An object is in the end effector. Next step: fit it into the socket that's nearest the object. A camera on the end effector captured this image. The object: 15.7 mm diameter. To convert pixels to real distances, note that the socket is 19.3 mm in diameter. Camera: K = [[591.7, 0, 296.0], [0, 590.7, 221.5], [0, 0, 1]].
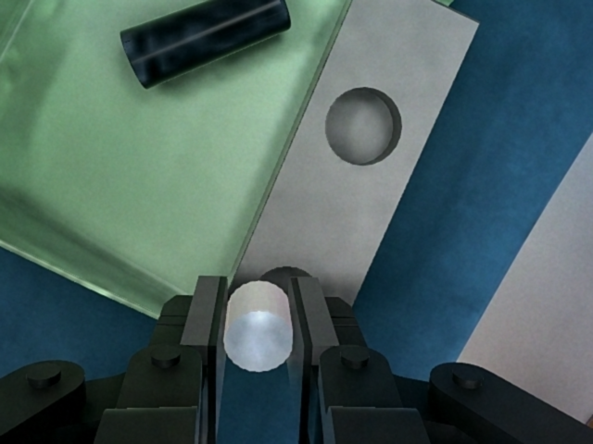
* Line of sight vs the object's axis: 26°
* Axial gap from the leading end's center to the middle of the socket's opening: 5.6 mm
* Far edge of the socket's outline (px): [289, 339]

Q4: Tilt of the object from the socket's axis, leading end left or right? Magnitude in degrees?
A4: Right, 1°
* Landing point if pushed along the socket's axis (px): [258, 303]
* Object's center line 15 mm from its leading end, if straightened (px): [259, 328]

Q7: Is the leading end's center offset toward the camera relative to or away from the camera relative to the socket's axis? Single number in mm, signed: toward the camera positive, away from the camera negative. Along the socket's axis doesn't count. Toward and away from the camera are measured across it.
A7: 0.7

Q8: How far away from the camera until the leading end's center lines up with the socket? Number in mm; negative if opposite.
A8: 0.7

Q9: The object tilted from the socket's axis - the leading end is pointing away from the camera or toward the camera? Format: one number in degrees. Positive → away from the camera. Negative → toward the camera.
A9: -10

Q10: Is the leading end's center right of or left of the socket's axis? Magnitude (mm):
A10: Left, 7.0 mm

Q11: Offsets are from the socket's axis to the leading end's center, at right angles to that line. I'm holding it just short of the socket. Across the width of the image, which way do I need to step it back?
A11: To the right.
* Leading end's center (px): [259, 309]
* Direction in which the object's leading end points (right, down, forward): [-0.06, -0.31, 0.95]
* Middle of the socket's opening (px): [286, 303]
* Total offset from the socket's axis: 7.1 mm
